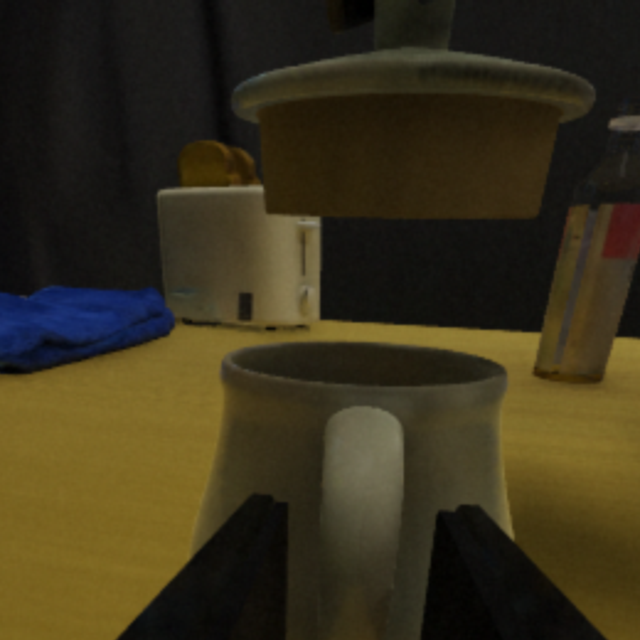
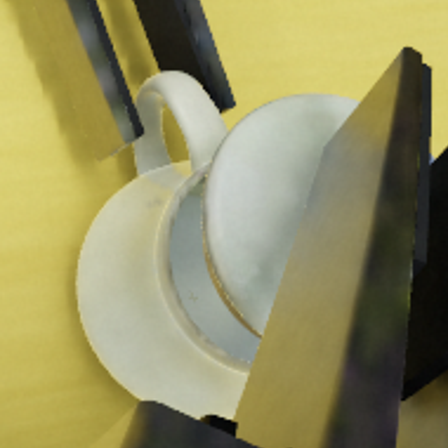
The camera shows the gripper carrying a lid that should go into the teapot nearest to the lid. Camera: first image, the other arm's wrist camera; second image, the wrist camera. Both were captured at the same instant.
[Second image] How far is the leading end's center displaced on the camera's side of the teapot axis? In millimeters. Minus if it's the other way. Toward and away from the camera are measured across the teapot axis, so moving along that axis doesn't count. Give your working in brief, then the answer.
The second image: leading end at [311, 246], teapot at [278, 258]
The first image: leading end at [398, 215], teapot at [363, 359]
Let g be the gap along the axis, d the offset away from the second image's camera, and s the offset downward in the second image
s ≈ 0.8 mm
In the second image it looks 7.9 mm out along the axis: 0.47 g + 0.88 d = 7.9
In the first image it looks 26.4 mm out along the axis: 0.99 g + 0.14 s = 26.4
Solving: g = 26.6 mm, d = -5.2 mm
Final answer: 5.2
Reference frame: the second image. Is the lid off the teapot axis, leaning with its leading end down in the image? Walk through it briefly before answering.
Leading end at [311, 246]
10 mm back along its center line: [331, 232]
If it were straight, that would be at [332, 236]
The difference has a component of 3.2 px up in the image
At about 4.52 px/mm, that's 3.2 / 4.52 = 0.7 mm
Its tail end leans asin(0.7 / 10) = 4° that way, so its leading end points down in the image
Final answer: yes
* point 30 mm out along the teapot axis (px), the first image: [374, 192]
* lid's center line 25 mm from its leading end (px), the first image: [412, 37]
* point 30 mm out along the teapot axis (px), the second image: [333, 231]
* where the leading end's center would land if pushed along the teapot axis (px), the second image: [263, 268]
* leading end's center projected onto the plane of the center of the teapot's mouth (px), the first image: [385, 360]
